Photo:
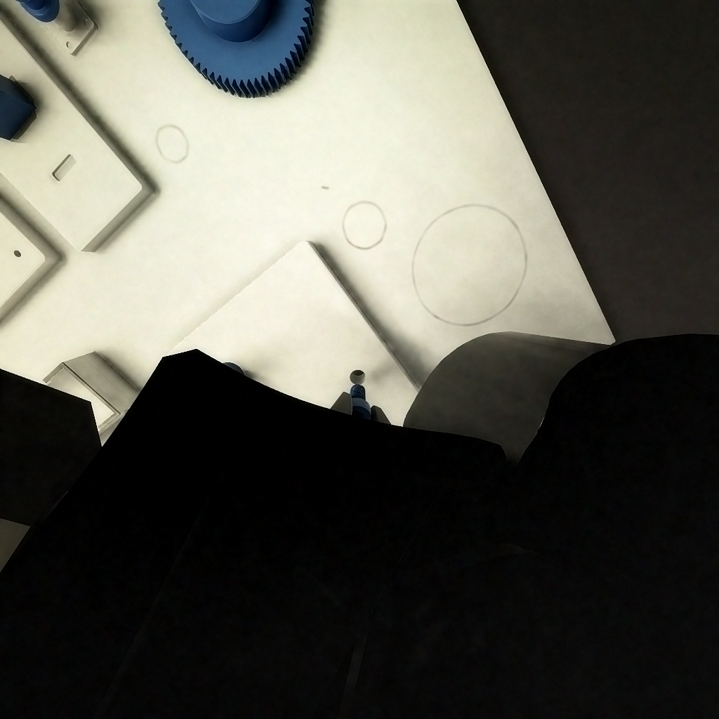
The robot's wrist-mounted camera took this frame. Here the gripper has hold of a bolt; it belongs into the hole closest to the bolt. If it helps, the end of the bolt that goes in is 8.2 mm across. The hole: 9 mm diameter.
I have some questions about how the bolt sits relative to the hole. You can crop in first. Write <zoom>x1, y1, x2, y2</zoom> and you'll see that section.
<zoom>300, 330, 400, 430</zoom>
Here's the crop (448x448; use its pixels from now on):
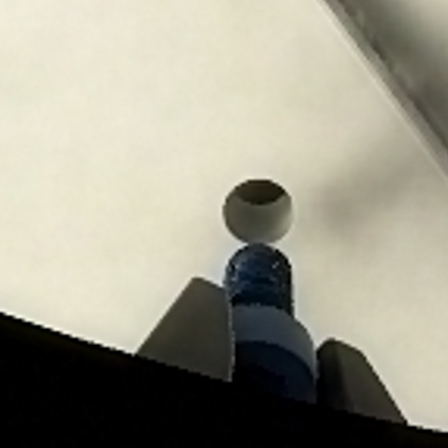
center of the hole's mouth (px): (259, 212)
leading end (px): (258, 272)
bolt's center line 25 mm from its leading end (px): (255, 380)
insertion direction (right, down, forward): [0.00, -0.32, 0.95]
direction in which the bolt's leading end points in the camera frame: [0.01, -0.34, 0.94]
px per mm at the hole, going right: 7.8
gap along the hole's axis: 10.7 mm
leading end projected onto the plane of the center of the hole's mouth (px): (259, 237)

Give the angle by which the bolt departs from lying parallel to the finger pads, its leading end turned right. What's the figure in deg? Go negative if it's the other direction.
4

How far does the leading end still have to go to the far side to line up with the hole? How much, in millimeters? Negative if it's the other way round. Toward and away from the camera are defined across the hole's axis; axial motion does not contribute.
-3.4

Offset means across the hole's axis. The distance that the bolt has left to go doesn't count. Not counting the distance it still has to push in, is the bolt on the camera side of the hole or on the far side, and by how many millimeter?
On the far side, 3.4 mm.
